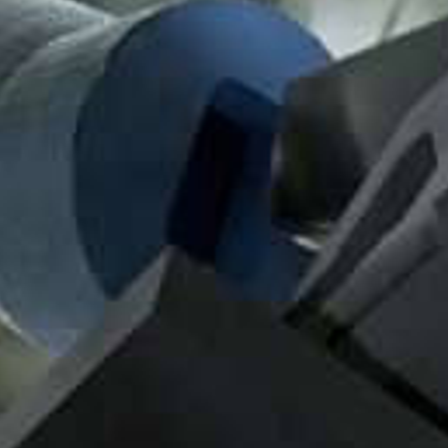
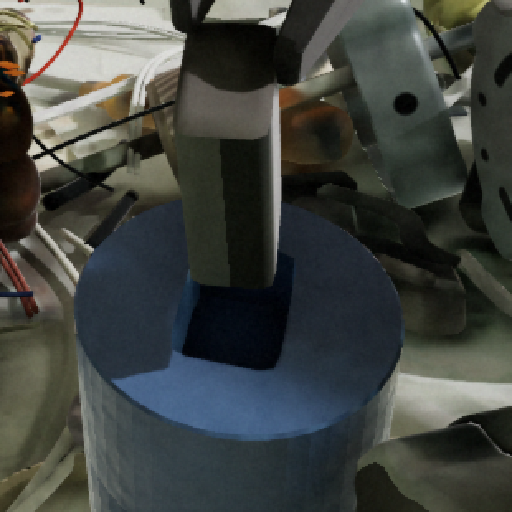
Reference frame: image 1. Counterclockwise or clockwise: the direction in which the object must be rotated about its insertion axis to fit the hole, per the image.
clockwise

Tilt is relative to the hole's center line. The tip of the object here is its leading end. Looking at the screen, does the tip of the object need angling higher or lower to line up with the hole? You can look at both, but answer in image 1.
Higher

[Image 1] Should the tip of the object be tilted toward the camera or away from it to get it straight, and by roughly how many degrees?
Away from the camera, 7°
